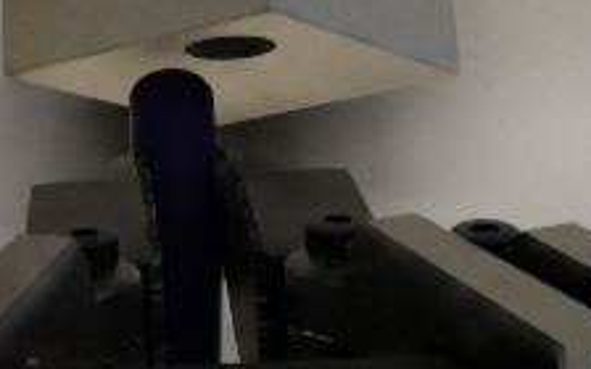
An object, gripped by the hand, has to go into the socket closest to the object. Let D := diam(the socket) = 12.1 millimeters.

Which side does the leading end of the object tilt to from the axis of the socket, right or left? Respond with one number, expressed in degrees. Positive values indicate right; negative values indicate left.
-1
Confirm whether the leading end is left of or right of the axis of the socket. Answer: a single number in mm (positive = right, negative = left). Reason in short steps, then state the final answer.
Leading end at [170, 92], socket at [230, 48]
Gap along the axis ≈ 4.9 mm
Pushed straight in, it lands at [168, 56]
Its miss has a component of 62.2 px left
Scale that way ≈ 7.62 px/mm
Offset = 62.2 / 7.62 = 8.2 mm
Final answer: -8.2
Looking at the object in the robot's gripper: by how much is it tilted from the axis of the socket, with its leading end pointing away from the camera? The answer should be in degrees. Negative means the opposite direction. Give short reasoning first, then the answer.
If it were straight, the object would be seen about 77° from end-on
It's seen about 52° from end-on
Its tail end leans 77 - 52 = 25° toward the camera, so its leading end points away from the camera
Final answer: 25
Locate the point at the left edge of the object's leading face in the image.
[128, 95]
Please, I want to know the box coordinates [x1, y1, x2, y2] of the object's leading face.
[128, 65, 212, 118]
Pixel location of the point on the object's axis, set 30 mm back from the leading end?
[182, 293]
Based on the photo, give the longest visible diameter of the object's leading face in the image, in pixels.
85 px
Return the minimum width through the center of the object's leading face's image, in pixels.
52 px
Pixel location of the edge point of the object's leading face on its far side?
[172, 118]
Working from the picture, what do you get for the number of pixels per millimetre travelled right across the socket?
7.7
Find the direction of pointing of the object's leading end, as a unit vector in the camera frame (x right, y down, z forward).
[-0.03, -0.70, 0.71]
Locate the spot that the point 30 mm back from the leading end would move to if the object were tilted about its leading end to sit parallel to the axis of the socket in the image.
[182, 327]
